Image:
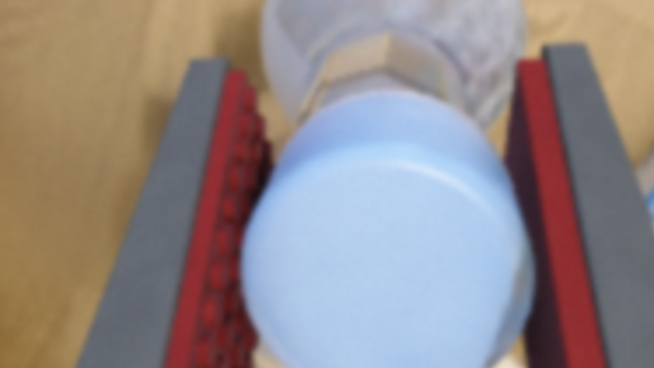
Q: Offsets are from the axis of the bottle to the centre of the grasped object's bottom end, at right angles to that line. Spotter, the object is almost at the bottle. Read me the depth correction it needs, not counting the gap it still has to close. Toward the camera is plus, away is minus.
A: +1.9 mm
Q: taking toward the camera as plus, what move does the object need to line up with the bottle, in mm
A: +1.9 mm
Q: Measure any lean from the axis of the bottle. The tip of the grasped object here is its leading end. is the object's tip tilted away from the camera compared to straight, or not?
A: yes
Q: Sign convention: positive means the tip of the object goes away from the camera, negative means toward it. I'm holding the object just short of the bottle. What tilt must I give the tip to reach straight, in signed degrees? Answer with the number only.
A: -6
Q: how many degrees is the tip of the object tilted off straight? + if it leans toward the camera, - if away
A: -6°
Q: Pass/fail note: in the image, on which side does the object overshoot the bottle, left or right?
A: Right
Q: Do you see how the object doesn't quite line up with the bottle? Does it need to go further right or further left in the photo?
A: It needs to go further left.
